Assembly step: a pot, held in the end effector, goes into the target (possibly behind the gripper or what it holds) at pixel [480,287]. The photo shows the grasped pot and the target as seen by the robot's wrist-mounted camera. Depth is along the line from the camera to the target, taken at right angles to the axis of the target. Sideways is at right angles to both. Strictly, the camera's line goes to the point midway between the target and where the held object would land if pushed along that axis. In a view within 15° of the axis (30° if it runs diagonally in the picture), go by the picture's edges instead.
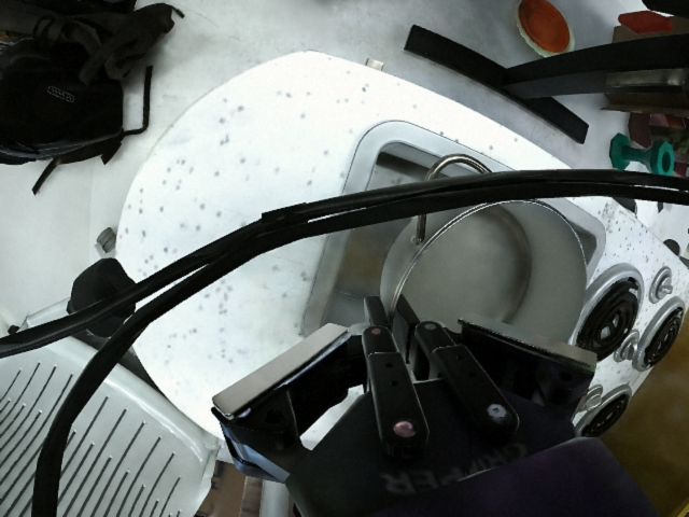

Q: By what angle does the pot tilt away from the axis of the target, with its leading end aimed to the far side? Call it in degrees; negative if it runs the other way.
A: 2.9

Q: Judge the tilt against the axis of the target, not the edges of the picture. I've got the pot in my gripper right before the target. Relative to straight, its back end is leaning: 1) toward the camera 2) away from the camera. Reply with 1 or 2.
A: 1
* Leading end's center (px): (459, 278)

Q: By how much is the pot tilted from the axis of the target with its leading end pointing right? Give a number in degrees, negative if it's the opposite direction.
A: -4.2

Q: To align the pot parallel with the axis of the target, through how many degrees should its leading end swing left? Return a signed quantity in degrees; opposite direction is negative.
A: -4.2
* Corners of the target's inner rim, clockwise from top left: (384, 136), (600, 238), (524, 373), (315, 338)
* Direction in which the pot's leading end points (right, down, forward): [-0.07, -0.30, 0.95]
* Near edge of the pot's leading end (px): (412, 228)
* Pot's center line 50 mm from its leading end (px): (493, 310)
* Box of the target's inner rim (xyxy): [315, 136, 600, 373]

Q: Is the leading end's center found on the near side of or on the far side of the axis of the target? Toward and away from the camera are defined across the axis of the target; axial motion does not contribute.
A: Near side

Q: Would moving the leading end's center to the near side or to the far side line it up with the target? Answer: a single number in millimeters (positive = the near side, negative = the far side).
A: -32
